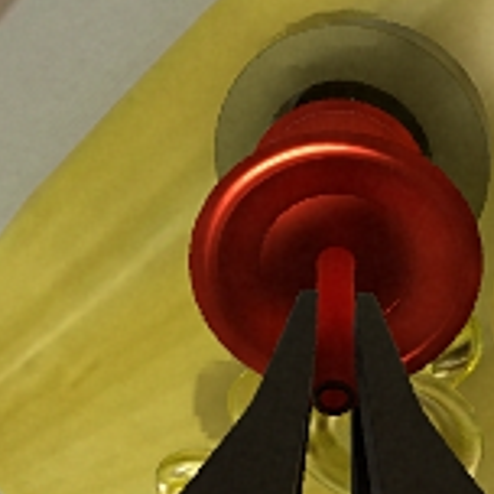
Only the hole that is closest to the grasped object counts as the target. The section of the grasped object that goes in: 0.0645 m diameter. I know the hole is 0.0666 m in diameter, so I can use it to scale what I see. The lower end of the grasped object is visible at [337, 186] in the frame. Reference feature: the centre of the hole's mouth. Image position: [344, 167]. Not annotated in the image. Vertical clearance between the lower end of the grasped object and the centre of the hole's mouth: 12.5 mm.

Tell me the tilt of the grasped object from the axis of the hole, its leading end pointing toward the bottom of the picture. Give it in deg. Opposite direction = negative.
1

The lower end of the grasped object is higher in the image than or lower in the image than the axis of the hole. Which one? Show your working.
Leading end at [337, 186], hole at [344, 167]
Gap along the axis ≈ 12.5 mm
Pushed straight in, it lands at [345, 176]
Its miss has a component of 9.2 px toward the bottom of the picture
Scale that way ≈ 2.53 px/mm
Offset = 9.2 / 2.53 = 3.6 mm
=> lower

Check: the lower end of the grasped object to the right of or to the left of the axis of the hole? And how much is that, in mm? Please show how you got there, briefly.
Leading end at [337, 186], hole at [344, 167]
Gap along the axis ≈ 12.5 mm
Pushed straight in, it lands at [345, 176]
Its miss has a component of 1.1 px to the right
Scale that way ≈ 2.59 px/mm
Offset = 1.1 / 2.59 = 0.4 mm
=> right, 0.4 mm

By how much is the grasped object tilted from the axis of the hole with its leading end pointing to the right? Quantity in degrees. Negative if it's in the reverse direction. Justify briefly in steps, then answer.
Leading end at [337, 186]
50 mm back along its center line: [336, 238]
If it were straight, that would be at [293, 239]
The difference has a component of 41.7 px to the right
At about 3.4 px/mm, that's 41.7 / 3.4 = 12.3 mm
Its tail end leans asin(12.3 / 50) = 14° that way, so its leading end points to the left
=> -14
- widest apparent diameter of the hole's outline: 176 px
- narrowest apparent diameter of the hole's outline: 163 px
